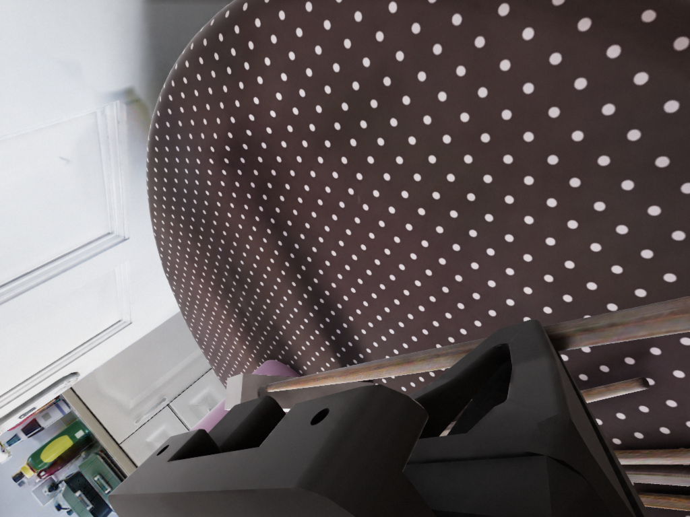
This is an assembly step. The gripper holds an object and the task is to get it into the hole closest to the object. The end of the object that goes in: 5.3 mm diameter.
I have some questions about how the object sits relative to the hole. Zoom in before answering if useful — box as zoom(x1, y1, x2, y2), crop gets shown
zoom(190, 330, 290, 430)
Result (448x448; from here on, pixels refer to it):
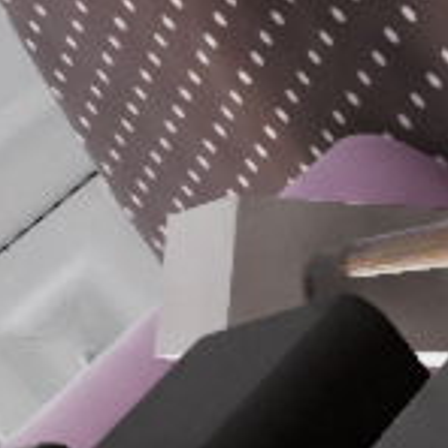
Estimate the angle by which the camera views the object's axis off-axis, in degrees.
26°
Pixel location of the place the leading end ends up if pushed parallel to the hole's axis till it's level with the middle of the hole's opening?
(343, 261)
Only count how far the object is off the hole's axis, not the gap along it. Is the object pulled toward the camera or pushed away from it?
pushed
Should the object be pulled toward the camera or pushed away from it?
pulled
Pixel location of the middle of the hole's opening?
(333, 281)
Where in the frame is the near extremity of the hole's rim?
(302, 288)
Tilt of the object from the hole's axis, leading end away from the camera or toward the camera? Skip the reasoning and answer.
Toward
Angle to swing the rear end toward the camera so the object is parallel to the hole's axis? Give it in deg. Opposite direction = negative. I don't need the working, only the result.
3
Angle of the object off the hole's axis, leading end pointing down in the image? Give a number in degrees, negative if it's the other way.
-1
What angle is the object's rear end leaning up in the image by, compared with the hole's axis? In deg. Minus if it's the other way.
-1
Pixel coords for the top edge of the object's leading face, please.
(351, 241)
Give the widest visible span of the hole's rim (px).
69 px
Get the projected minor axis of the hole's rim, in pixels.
61 px
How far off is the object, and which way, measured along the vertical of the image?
2.4 mm toward the top
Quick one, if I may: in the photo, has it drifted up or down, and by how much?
Up, 2.4 mm
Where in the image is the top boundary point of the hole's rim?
(328, 248)
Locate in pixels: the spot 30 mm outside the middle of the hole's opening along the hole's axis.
(421, 263)
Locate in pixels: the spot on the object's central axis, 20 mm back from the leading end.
(420, 247)
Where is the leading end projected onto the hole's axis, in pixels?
(343, 279)
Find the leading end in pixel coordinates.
(353, 259)
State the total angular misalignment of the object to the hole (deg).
3°
